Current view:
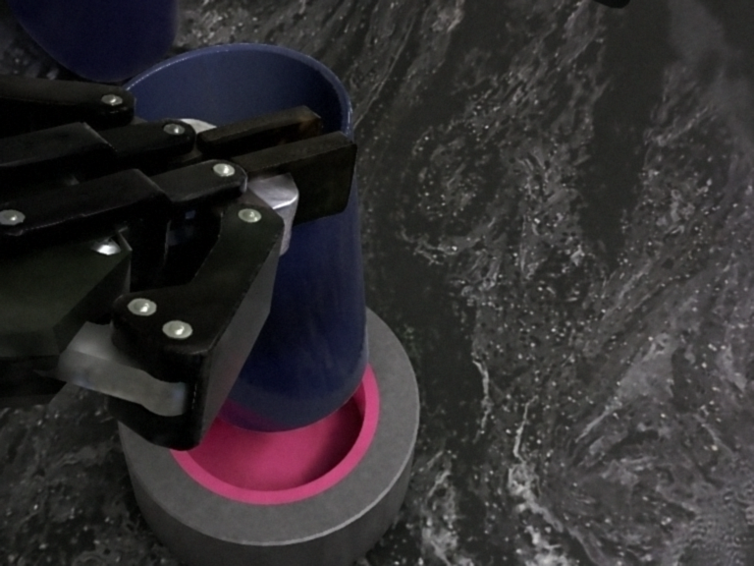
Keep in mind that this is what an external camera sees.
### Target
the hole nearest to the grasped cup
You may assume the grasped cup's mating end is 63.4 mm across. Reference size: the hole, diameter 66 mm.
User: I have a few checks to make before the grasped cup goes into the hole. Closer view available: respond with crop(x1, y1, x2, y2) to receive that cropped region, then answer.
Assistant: crop(80, 176, 470, 566)
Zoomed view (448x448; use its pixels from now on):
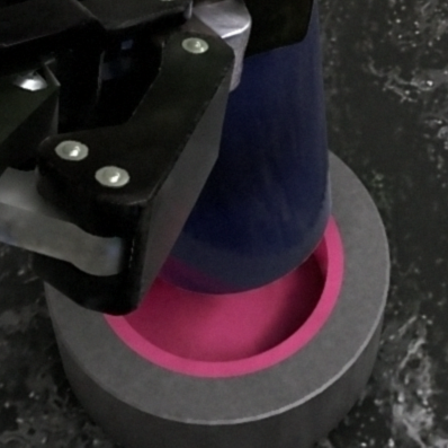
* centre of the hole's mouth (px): (218,259)
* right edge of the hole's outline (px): (328,255)
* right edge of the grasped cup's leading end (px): (331,202)
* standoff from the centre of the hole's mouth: 9.9 mm
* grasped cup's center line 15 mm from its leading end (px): (223,183)
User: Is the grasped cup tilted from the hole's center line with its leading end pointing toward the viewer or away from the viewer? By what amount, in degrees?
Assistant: toward, 11°
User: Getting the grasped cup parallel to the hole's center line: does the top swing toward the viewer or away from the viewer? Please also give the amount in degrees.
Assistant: toward, 11°
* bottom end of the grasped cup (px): (232,215)
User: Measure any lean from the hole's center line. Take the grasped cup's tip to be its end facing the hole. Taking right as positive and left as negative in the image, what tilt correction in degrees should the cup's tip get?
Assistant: -9°
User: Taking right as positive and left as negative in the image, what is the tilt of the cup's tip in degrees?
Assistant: 9°
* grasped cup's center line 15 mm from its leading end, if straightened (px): (231,190)
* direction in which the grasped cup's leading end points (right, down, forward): [0.12, 0.67, 0.73]
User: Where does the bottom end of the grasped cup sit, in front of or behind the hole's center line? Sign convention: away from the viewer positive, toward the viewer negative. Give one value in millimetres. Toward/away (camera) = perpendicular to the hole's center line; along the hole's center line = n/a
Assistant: 9.3
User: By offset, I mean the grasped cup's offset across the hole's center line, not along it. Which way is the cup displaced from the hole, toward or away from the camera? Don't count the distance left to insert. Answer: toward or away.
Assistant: away
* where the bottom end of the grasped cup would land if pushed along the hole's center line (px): (232,231)
